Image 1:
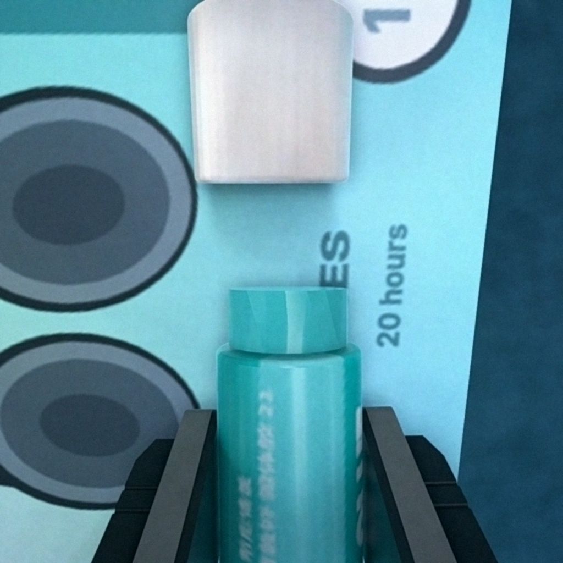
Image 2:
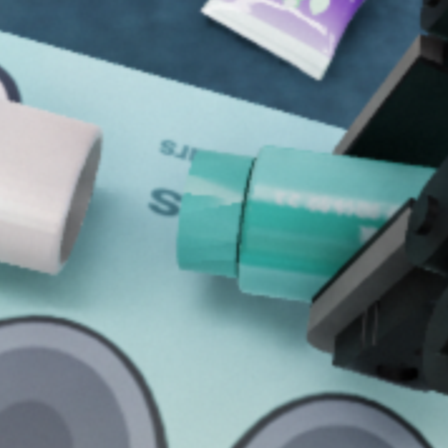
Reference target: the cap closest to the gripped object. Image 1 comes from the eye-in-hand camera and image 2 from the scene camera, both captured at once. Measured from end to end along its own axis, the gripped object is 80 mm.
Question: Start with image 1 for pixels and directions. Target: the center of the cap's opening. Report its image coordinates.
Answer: (271, 182)
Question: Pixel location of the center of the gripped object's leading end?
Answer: (287, 287)
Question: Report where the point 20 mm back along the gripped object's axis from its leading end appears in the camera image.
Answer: (289, 400)
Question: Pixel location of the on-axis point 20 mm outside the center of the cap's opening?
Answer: (272, 295)
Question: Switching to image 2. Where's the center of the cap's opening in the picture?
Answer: (81, 200)
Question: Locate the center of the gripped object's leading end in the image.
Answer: (191, 209)
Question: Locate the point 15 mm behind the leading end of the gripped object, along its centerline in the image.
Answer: (278, 221)
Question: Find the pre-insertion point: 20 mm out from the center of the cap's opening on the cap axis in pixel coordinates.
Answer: (197, 230)
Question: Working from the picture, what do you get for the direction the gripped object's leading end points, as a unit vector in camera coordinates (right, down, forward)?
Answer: [-0.99, -0.14, 0.02]
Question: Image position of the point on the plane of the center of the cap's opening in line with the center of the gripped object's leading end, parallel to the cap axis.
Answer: (86, 181)
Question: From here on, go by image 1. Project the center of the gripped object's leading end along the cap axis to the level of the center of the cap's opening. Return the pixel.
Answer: (287, 182)
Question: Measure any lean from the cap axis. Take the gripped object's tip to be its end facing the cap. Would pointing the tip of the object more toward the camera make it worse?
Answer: No
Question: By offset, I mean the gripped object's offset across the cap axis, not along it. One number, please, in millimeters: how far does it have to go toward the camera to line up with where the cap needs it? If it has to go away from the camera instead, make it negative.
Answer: -2 mm
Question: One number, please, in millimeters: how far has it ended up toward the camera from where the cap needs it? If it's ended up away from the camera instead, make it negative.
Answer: +2 mm
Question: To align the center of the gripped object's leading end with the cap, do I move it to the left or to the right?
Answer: Left
